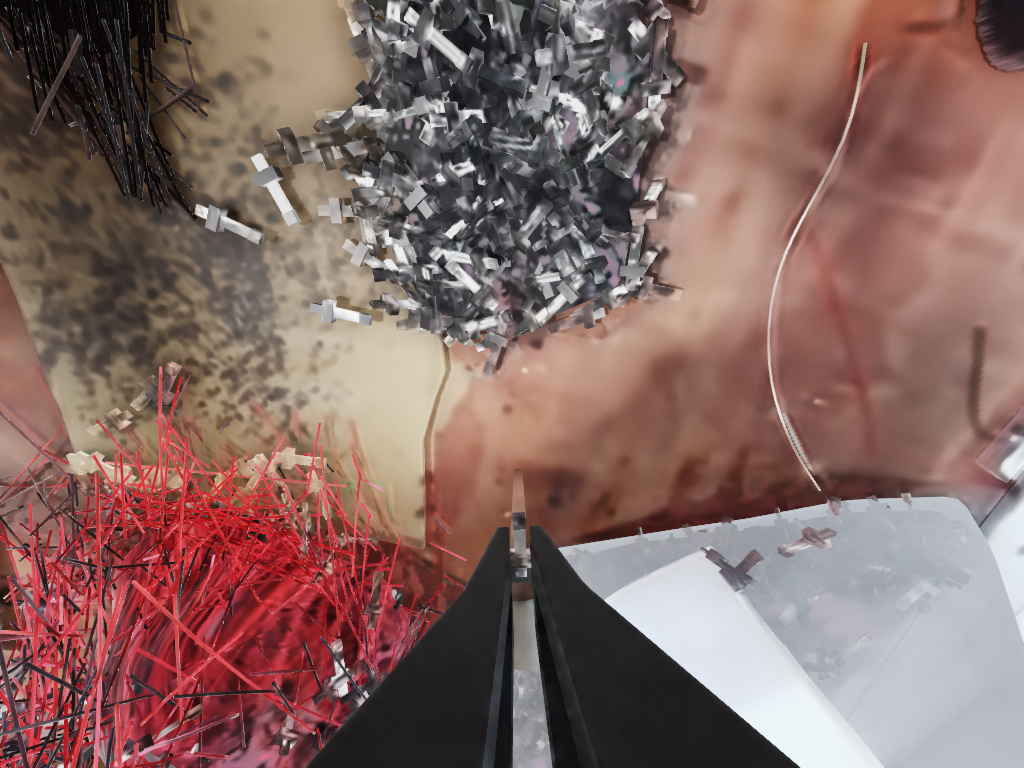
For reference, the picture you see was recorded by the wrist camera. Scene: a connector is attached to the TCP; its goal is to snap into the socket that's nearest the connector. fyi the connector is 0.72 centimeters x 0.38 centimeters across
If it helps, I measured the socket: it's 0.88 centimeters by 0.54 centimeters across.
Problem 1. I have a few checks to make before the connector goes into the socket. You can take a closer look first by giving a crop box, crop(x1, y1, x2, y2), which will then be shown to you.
crop(440, 470, 580, 610)
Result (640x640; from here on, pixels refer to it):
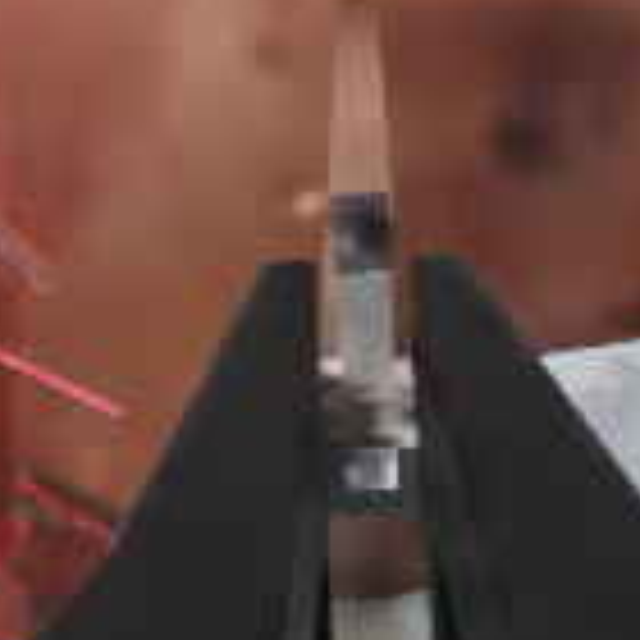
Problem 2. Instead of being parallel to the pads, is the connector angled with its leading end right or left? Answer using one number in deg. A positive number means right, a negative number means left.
0
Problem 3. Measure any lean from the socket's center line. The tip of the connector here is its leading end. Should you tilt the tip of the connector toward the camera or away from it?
away
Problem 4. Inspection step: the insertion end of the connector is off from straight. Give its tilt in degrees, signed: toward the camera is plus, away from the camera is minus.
2°
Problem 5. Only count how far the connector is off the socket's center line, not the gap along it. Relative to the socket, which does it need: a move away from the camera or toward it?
away
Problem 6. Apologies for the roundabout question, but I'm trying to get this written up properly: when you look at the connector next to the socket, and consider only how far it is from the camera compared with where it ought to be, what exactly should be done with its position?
Move it farther from the camera
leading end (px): (371, 480)
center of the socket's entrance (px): (363, 478)
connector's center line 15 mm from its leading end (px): (363, 278)
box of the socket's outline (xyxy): [292, 442, 436, 515]
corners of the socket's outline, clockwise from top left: (294, 445), (432, 442), (436, 512), (292, 515)
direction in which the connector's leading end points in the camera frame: [0.04, 0.94, 0.34]
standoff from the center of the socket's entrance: 2.2 mm
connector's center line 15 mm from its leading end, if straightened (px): (365, 283)
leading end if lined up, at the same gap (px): (362, 450)
